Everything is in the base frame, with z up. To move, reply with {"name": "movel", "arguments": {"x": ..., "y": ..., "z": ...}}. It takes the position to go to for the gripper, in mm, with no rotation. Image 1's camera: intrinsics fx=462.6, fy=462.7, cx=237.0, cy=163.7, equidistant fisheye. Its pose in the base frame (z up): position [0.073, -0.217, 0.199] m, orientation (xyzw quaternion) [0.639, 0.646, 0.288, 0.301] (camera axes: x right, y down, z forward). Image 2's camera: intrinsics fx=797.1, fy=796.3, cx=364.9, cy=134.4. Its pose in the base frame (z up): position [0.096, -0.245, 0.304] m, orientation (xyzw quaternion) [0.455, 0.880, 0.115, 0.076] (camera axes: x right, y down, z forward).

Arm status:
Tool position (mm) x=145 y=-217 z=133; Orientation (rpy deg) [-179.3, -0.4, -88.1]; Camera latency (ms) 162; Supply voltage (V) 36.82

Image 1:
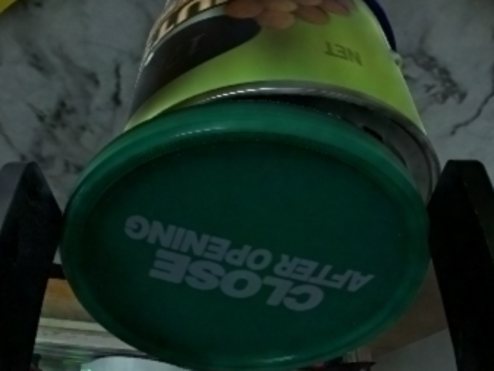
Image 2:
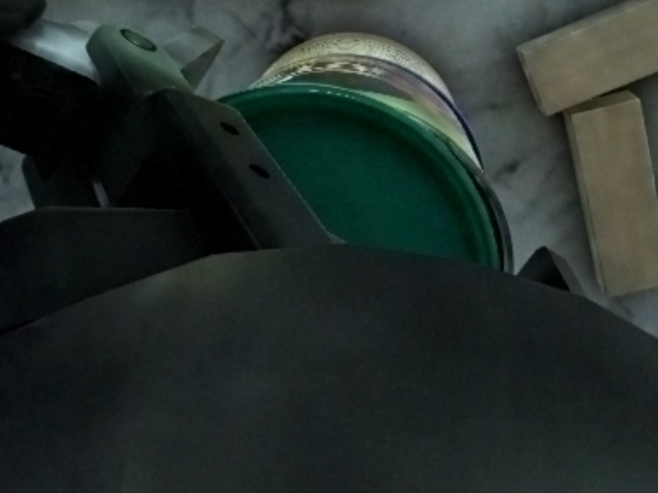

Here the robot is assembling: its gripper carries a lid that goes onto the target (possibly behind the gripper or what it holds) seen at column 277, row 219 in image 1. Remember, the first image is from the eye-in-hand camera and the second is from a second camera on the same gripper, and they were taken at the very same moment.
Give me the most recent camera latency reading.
162 ms

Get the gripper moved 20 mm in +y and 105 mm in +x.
{"name": "movel", "arguments": {"x": 250, "y": -197, "z": 133}}

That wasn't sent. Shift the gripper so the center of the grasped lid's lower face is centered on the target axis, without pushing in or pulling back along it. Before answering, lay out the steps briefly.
Now at x=145 y=-217 z=133
Move by x=-1 y=8 z=0
x: 145 - 1 = 144
y: -217 + 8 = -209
z: 133 + 0 = 133
Answer: {"name": "movel", "arguments": {"x": 144, "y": -209, "z": 133}}
